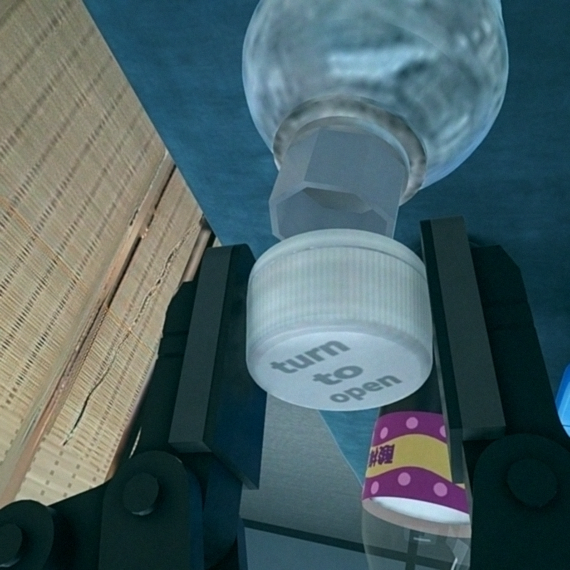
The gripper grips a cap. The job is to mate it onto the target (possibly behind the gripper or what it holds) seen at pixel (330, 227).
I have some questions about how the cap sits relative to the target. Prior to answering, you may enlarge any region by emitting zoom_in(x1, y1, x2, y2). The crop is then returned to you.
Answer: zoom_in(220, 90, 520, 390)
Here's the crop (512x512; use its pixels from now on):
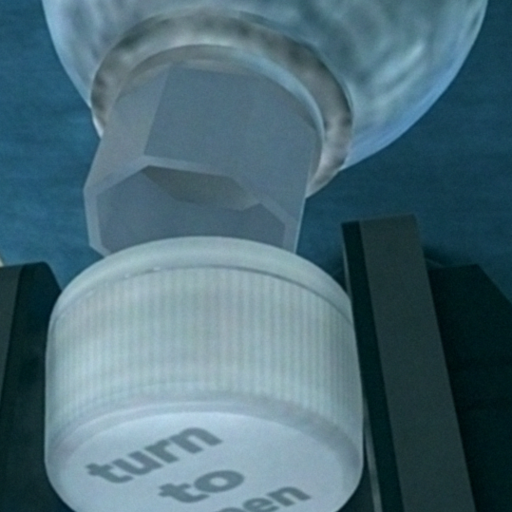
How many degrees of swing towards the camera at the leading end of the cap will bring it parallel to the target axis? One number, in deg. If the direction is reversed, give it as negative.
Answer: +5
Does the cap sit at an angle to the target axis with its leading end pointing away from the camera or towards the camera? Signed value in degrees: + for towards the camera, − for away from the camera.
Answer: -5
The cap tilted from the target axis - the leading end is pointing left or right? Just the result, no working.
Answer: Left
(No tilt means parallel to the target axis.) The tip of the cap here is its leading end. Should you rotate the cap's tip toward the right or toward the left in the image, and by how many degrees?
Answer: Toward the right, 11°
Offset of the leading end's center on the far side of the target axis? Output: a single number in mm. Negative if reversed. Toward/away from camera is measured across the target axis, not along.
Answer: -2.7
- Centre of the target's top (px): (189, 234)
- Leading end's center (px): (201, 337)
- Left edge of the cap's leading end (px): (49, 322)
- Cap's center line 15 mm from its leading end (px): (201, 467)
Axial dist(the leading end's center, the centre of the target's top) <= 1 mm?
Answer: No
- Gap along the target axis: 14.7 mm
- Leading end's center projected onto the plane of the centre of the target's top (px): (227, 227)
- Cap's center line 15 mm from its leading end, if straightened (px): (170, 468)
